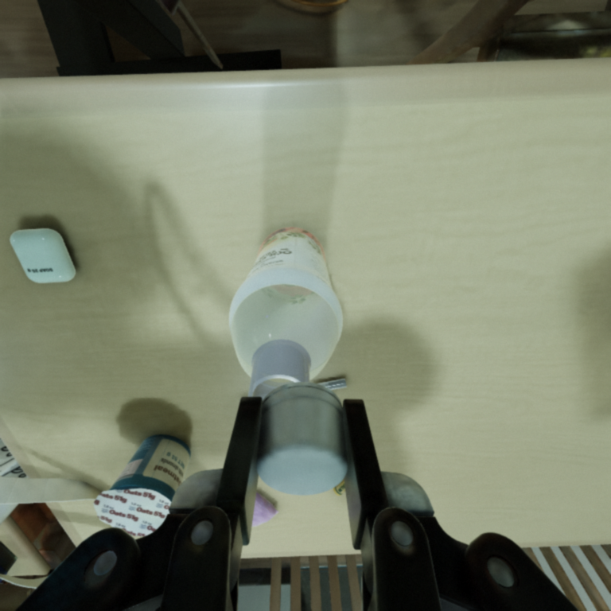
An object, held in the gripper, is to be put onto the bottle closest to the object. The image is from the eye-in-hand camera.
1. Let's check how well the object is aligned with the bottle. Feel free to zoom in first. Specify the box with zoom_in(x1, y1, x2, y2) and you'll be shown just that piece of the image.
zoom_in(180, 320, 390, 530)
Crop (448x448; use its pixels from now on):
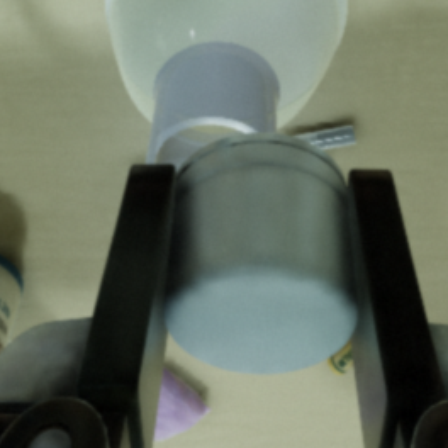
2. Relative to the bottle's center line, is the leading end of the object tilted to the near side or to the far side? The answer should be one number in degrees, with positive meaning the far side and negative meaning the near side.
-6
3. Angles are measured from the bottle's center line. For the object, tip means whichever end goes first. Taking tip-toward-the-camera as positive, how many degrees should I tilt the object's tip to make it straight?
-6 degrees
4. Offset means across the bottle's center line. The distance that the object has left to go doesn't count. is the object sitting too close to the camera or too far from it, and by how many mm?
too far from the camera, 1.3 mm
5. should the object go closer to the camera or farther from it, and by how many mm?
closer to the camera, 1.3 mm
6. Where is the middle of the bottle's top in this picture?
(212, 170)
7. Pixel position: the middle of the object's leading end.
(259, 191)
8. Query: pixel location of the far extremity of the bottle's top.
(211, 220)
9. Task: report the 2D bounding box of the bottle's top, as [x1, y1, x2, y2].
[145, 117, 279, 219]
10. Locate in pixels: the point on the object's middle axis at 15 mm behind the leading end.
(258, 269)
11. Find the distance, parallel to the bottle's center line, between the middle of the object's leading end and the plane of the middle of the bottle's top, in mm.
3.6 mm
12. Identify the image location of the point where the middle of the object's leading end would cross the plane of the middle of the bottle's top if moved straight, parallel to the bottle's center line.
(258, 177)
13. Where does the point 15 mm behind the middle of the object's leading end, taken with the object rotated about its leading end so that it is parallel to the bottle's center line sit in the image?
(259, 263)
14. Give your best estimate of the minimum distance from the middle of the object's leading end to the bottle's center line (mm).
8.7 mm
